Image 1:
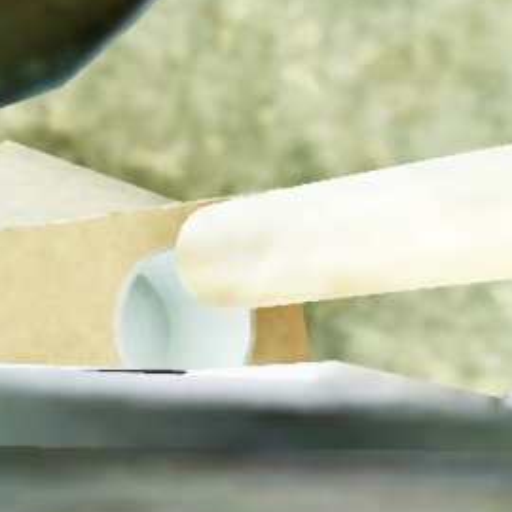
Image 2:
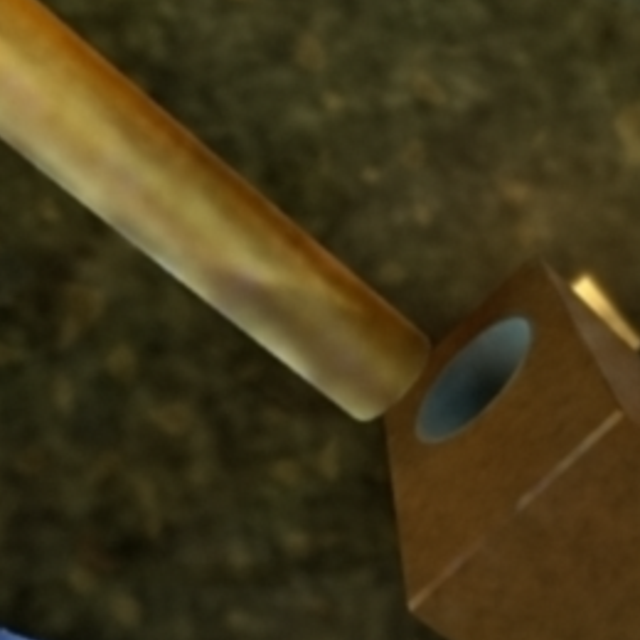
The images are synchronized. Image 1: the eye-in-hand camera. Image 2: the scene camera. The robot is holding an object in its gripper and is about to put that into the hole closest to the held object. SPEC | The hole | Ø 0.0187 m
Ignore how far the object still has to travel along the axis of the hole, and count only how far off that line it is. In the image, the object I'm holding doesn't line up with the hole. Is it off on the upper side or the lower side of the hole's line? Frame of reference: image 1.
upper
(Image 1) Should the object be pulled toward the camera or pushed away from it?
pulled
